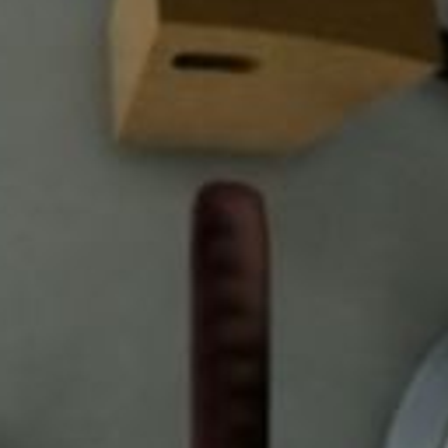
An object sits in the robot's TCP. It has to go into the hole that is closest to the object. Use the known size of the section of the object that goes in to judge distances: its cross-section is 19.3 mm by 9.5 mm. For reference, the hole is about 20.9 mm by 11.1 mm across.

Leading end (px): (225, 184)

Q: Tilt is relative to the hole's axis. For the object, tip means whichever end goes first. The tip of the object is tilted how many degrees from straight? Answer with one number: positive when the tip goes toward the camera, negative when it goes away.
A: -5°

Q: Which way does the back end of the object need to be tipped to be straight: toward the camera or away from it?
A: The back end needs to be tipped away from the camera.
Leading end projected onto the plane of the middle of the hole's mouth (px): (219, 63)
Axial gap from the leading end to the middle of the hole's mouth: 33.2 mm
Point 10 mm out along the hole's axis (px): (219, 97)
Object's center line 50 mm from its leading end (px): (232, 383)

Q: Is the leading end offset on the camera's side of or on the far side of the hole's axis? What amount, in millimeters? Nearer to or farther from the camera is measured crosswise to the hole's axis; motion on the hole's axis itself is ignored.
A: Unclear from this view: probably between 7.0 mm to the camera's side and 4.0 mm to the far side. I'd look again from closer, or from another side.
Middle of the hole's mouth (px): (217, 63)

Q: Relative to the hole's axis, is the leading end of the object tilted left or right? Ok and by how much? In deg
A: 0°
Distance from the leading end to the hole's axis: 0.5 mm
